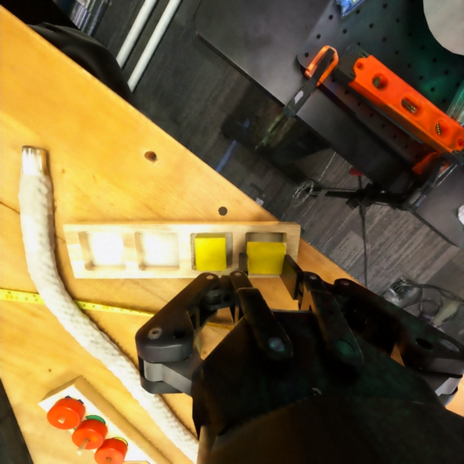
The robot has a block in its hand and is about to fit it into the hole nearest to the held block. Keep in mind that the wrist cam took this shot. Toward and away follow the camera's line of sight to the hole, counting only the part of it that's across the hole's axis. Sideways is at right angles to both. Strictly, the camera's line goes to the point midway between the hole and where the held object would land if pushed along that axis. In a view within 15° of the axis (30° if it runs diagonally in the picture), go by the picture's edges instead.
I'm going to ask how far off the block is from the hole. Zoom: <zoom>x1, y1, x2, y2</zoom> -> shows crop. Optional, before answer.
<zoom>220, 200, 320, 300</zoom>
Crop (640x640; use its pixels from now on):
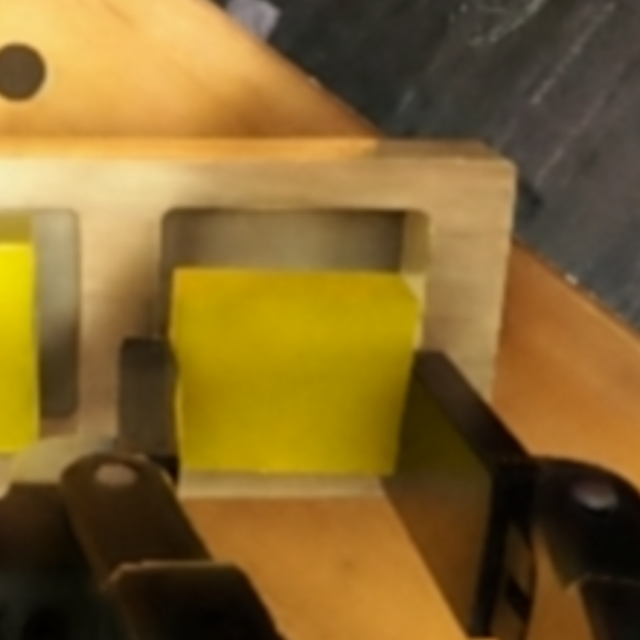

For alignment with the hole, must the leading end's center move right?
Yes

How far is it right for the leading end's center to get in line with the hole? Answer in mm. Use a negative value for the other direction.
2.8

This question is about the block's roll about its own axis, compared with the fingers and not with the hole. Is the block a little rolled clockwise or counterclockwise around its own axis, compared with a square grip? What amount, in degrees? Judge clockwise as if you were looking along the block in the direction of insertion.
Counterclockwise, 1°

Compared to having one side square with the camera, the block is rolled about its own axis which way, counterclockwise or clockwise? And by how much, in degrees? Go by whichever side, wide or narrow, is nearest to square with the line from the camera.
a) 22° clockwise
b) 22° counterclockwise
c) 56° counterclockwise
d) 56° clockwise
a

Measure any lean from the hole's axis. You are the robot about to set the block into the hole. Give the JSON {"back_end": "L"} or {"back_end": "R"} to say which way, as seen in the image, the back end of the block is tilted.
{"back_end": "L"}
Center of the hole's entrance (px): (288, 332)
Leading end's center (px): (278, 354)
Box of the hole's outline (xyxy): [151, 206, 432, 452]
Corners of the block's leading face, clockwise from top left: (170, 266), (401, 272), (381, 438), (161, 432)
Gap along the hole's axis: 5.9 mm
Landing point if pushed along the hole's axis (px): (271, 339)
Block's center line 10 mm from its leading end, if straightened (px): (292, 381)
